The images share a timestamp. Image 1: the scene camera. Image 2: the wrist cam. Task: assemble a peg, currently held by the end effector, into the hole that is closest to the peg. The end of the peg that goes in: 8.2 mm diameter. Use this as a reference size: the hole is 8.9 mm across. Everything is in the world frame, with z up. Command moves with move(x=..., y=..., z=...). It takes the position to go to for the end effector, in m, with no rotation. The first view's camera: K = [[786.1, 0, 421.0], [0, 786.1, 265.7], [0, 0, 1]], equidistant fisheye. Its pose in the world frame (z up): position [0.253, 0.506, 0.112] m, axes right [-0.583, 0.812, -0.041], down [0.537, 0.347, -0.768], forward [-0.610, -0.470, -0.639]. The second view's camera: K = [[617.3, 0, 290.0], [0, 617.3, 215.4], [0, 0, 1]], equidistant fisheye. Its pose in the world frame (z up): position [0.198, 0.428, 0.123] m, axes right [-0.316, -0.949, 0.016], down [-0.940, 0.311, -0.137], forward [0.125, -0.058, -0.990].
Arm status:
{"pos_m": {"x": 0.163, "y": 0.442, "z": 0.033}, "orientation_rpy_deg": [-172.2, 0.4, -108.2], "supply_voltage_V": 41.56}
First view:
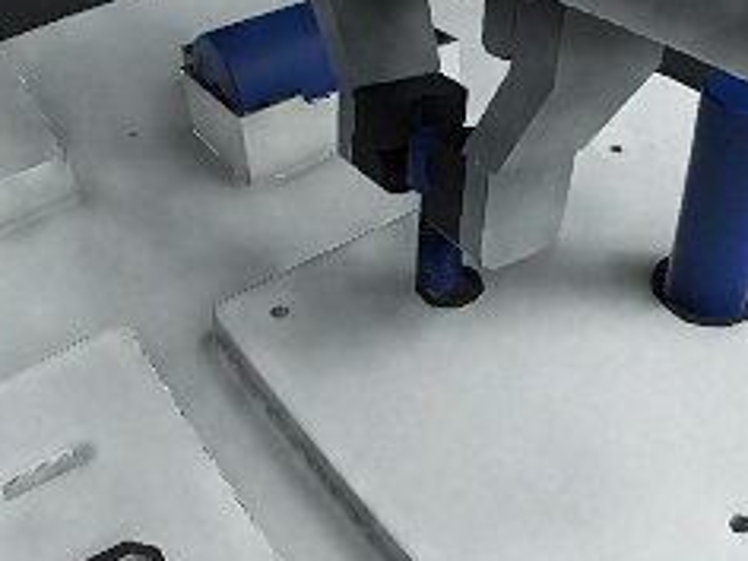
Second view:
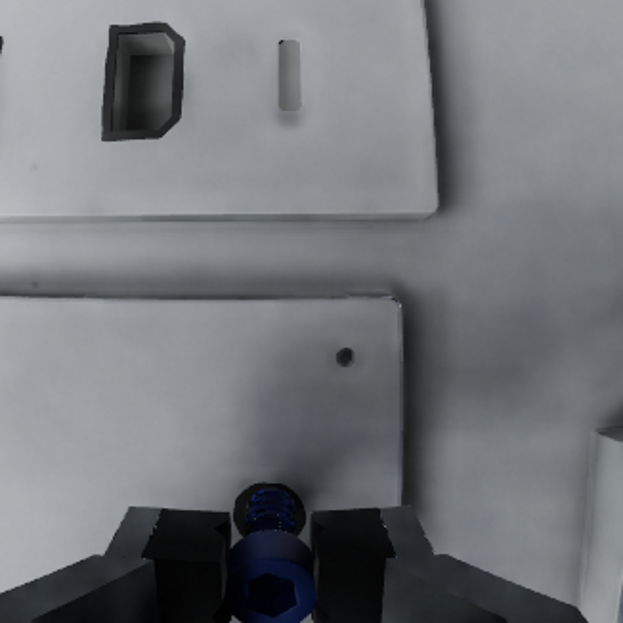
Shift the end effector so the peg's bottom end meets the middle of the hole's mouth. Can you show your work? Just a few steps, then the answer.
Now at {"x": 0.163, "y": 0.442, "z": 0.033}
Move by {"x": -0.002, "y": 0.001, "z": -0.002}
x: 0.163 - 0.002 = 0.161
y: 0.442 + 0.001 = 0.443
z: 0.033 - 0.002 = 0.031
So: move(x=0.161, y=0.443, z=0.031)
